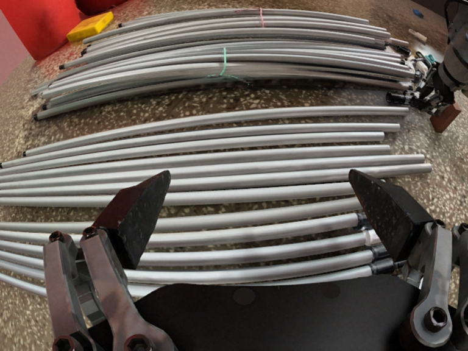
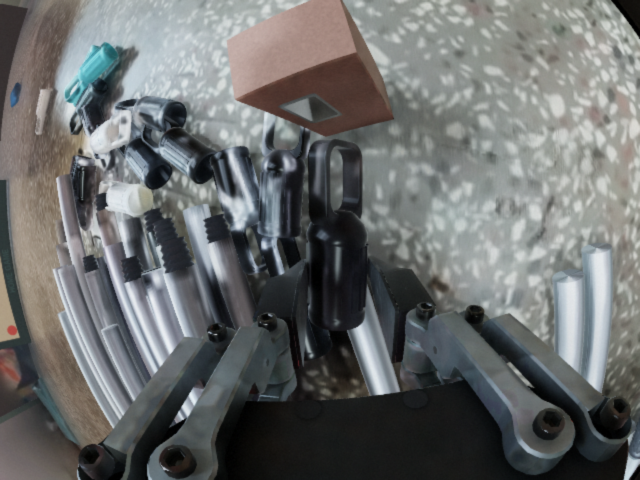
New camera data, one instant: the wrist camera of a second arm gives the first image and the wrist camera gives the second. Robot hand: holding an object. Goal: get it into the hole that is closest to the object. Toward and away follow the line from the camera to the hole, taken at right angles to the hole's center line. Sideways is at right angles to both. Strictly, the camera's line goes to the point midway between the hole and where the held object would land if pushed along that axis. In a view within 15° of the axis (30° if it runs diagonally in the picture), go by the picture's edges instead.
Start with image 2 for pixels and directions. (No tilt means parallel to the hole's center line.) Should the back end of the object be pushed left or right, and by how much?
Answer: Right, 13°

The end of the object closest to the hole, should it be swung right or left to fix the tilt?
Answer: It should be swung left.

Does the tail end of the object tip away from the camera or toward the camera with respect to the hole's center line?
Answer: Away

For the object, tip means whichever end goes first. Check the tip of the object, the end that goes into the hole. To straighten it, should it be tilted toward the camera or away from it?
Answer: Away from it

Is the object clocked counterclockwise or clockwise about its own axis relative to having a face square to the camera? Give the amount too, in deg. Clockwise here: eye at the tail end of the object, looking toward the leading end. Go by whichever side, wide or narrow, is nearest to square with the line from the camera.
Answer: Counterclockwise, 35°

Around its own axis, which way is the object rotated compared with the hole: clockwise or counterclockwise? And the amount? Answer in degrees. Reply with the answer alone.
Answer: Counterclockwise, 18°
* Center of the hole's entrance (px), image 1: (442, 109)
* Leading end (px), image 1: (438, 111)
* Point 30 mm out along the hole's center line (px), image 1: (434, 107)
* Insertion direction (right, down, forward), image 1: [1.00, 0.02, -0.06]
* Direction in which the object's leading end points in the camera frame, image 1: [0.96, 0.23, -0.19]
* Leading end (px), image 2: (336, 141)
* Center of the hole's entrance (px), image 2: (313, 110)
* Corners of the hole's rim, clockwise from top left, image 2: (282, 107), (314, 96), (338, 114), (312, 121)
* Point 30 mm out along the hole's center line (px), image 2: (327, 176)
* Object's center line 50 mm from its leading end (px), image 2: (334, 253)
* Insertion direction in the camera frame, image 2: [-0.20, -0.97, -0.11]
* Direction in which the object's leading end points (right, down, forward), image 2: [0.02, -0.98, -0.22]
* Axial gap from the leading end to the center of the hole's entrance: 15 mm
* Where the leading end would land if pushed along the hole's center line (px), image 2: (329, 108)
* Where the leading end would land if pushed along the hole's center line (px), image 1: (442, 112)
